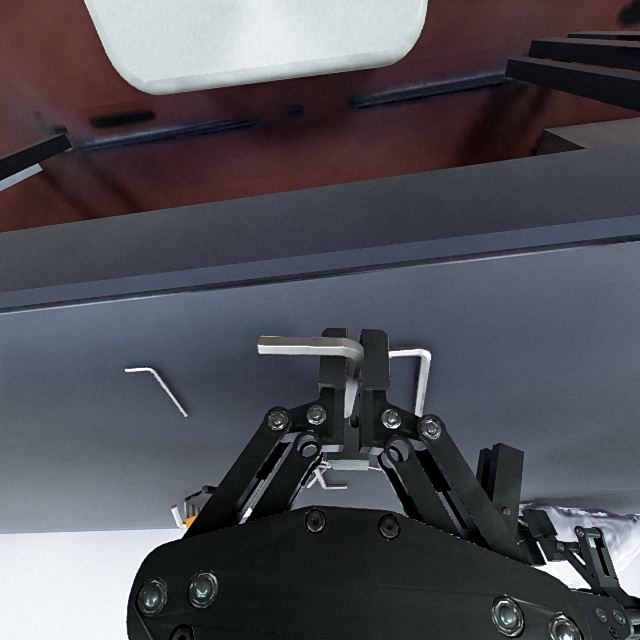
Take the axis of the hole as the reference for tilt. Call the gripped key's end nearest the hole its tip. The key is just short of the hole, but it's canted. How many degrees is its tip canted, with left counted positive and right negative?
+5.0°
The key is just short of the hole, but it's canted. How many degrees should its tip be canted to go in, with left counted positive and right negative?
-5.0°
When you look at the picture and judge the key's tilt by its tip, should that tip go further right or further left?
The tip should go further right.
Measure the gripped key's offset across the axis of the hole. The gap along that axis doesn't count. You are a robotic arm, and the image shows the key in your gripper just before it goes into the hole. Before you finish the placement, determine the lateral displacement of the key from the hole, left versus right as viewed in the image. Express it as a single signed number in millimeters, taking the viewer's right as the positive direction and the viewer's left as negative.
-4 mm
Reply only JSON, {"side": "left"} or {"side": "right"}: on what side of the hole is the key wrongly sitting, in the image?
{"side": "left"}
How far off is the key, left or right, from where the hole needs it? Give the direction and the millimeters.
4 mm left
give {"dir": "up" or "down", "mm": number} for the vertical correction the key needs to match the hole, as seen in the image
{"dir": "up", "mm": 3}
